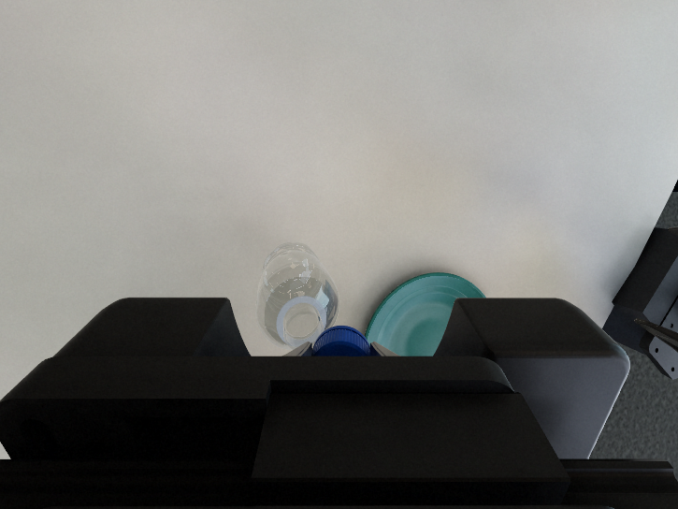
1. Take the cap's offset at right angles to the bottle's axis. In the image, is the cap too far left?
No

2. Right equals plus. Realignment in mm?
-16 mm

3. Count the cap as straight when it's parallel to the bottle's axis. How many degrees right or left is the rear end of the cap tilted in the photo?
15° left.
